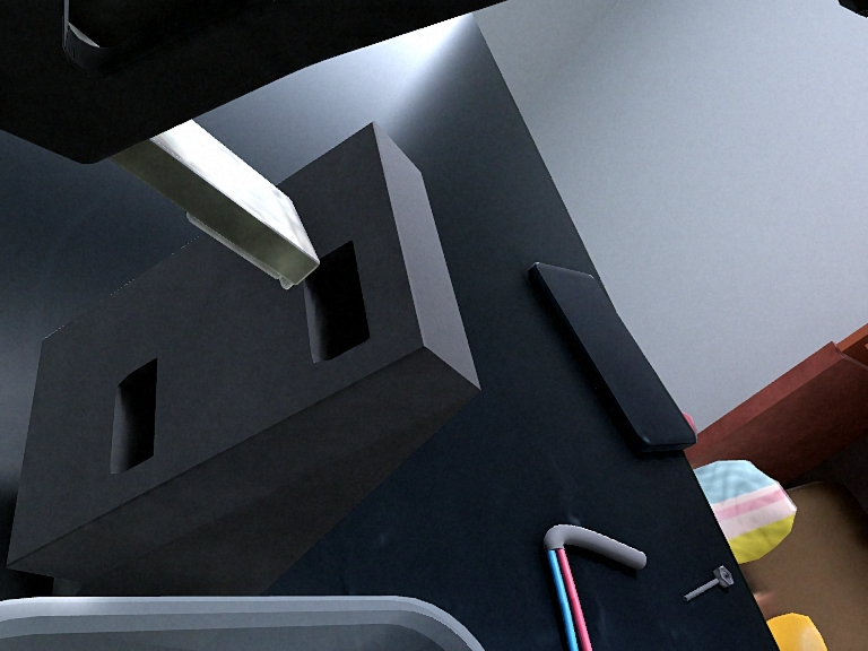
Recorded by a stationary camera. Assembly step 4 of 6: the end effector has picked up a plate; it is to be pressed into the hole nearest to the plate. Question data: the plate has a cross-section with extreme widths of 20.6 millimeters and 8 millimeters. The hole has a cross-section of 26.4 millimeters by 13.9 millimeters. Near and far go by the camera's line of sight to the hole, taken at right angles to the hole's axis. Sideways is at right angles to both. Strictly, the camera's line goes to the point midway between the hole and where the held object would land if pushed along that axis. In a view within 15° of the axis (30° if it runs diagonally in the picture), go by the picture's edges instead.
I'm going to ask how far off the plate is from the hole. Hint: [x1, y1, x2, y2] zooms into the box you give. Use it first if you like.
[110, 100, 500, 490]
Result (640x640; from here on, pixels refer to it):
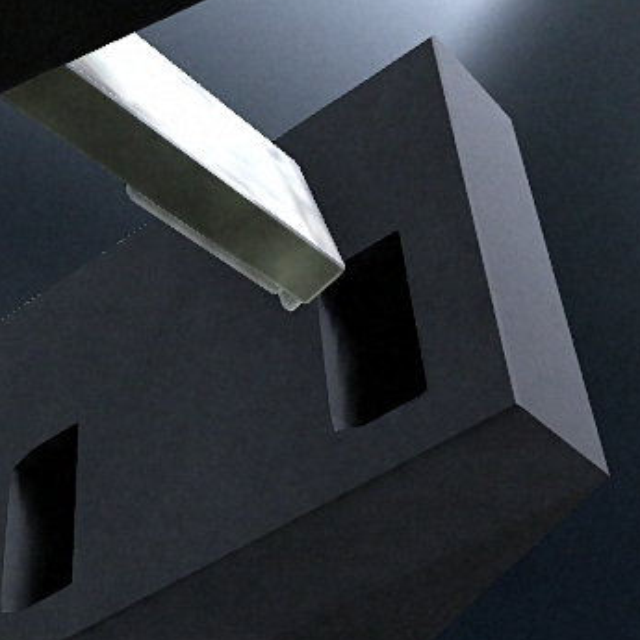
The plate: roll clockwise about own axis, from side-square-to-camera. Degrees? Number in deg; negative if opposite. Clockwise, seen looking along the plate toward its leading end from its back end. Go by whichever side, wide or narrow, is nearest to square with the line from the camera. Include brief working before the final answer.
Across its leading end, its midline runs from (269, 260) to (321, 214)
Square to the camera, that would run from (273, 266) to (317, 208)
So it's rolled about 19° clockwise
So: 19
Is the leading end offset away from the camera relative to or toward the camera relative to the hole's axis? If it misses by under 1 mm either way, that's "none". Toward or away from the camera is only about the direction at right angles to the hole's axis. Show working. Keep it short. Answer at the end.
Leading end at (295, 237), hole at (367, 331)
Gap along the axis ≈ 20.7 mm
Pushed straight in, it lands at (408, 325)
Its miss has a component of 29.0 px toward the camera
Scale that way ≈ 5.41 px/mm
Offset = 29.0 / 5.41 = 5.4 mm
So: Toward
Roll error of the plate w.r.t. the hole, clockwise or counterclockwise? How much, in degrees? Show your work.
Across its leading end, its midline runs from (269, 260) to (321, 214)
Matched to the hole, that would run from (268, 255) to (323, 219)
So it's rolled about 13° counterclockwise
So: Counterclockwise, 13°
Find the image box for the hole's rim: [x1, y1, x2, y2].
[317, 232, 425, 429]
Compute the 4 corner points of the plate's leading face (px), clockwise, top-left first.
(248, 206), (297, 161), (348, 272), (293, 320)
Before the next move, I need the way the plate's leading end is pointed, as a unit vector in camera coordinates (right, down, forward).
[0.53, 0.41, 0.74]
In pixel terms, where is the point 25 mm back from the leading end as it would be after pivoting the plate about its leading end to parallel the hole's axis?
(116, 98)
